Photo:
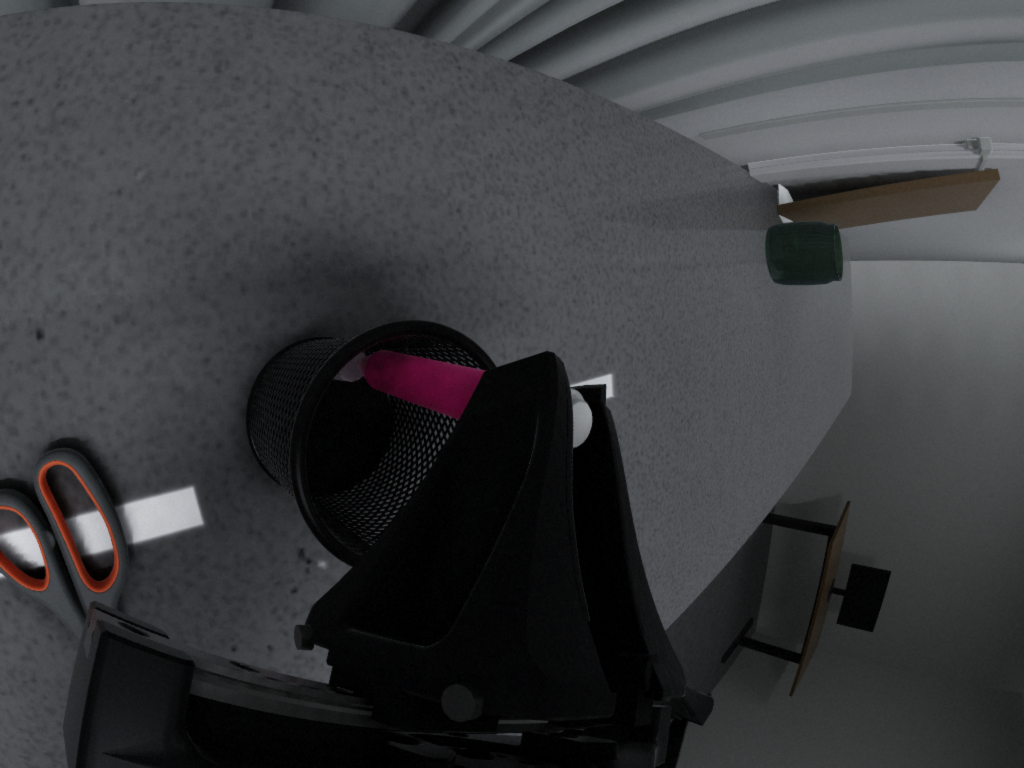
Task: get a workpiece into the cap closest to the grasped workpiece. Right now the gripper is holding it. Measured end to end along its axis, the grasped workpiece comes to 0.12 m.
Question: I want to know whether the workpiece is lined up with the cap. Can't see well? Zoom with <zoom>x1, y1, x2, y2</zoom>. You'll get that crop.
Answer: <zoom>300, 320, 400, 420</zoom>
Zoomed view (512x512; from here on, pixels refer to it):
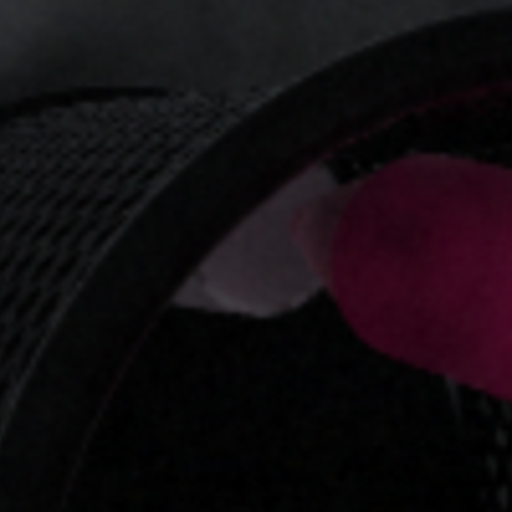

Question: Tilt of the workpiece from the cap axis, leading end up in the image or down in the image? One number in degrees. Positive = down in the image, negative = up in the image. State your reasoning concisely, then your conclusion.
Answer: Leading end at (303, 223)
30 mm back along its center line: (467, 270)
If it were straight, that would be at (472, 237)
The difference has a component of 33.7 px down in the image
At about 13.86 px/mm, that's 33.7 / 13.86 = 2.4 mm
Its back end leans asin(2.4 / 30) = 5° that way, so its leading end points up in the image
=> -5

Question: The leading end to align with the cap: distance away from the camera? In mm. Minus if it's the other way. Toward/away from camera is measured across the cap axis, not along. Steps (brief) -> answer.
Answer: Leading end at (303, 223), cap at (263, 225)
Gap along the axis ≈ 13.0 mm
Pushed straight in, it lands at (244, 218)
Its miss has a component of 20.1 px toward the camera
Scale that way ≈ 10.35 px/mm
Offset = 20.1 / 10.35 = 1.9 mm
=> +1.9

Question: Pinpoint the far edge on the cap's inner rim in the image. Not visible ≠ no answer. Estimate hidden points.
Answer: (336, 231)

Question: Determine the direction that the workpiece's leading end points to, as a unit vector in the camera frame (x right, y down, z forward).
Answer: [-0.66, -0.15, 0.73]

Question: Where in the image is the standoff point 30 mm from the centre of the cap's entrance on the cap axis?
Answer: (415, 238)

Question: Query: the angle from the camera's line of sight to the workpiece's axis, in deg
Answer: 24 deg

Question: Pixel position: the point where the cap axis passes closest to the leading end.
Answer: (324, 230)

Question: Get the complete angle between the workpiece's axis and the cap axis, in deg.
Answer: 5 deg
